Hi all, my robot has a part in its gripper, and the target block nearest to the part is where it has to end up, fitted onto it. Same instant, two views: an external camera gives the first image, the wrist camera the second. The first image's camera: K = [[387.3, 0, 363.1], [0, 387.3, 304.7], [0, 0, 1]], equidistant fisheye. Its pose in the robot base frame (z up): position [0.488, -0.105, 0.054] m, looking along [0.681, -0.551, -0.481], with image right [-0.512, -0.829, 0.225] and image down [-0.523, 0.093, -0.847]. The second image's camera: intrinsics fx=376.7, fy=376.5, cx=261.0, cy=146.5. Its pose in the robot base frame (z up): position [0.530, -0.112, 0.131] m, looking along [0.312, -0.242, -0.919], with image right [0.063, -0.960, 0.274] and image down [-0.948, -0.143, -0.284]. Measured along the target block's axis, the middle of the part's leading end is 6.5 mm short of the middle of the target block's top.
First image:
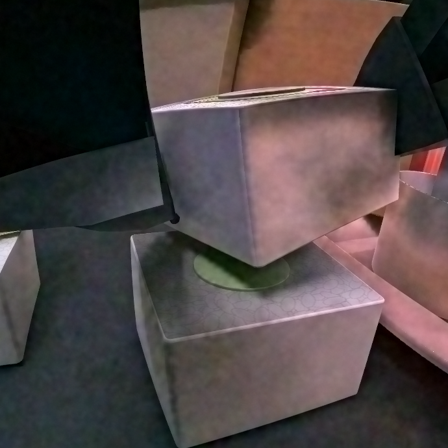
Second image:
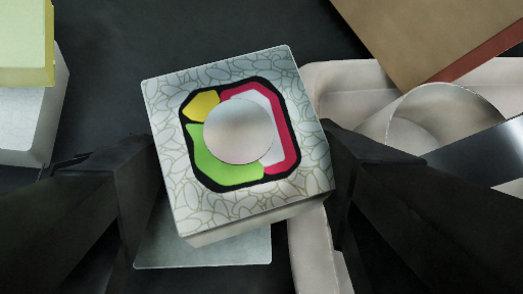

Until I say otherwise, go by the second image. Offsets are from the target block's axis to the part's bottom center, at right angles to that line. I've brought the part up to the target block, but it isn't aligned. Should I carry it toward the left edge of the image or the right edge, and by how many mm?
The left edge, 8.1 mm
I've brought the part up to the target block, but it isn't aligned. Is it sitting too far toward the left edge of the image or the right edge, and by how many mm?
The right edge, 8.1 mm
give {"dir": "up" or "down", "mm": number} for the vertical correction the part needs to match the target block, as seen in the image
{"dir": "down", "mm": 9.5}
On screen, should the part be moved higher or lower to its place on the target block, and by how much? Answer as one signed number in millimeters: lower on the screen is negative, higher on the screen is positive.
-9.5 mm
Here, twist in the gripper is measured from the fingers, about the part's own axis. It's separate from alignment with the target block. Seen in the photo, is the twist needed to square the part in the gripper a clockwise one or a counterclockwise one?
It's a clockwise twist.
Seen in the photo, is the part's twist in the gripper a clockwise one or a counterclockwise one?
It's a counterclockwise twist.
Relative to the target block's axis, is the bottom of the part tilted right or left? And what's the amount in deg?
Right, 13°
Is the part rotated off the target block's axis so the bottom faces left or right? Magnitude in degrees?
Right, 13°
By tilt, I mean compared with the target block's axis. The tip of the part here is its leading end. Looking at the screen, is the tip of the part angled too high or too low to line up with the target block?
Too low
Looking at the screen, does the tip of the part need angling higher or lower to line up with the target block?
Higher
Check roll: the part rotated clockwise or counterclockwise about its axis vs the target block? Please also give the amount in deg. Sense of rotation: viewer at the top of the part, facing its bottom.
Counterclockwise, 15°
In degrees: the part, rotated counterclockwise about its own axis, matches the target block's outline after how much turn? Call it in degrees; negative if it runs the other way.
-15
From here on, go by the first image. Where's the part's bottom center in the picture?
(270, 208)
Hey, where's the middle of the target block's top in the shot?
(245, 260)
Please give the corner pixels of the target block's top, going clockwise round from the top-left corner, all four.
(128, 231), (290, 220), (389, 297), (163, 339)
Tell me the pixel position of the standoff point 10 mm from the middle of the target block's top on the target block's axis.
(251, 207)
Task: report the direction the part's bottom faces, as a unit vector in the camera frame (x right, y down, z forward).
[-0.01, 0.82, 0.58]
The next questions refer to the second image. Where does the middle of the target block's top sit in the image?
(206, 198)
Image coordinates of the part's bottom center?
(240, 162)
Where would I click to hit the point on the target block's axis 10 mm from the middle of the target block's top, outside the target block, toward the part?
(212, 192)
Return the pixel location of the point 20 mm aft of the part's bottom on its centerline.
(239, 136)
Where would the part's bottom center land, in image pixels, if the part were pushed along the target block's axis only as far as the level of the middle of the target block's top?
(235, 168)
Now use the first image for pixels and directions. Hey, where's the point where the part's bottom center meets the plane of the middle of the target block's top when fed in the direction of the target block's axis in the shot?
(266, 237)
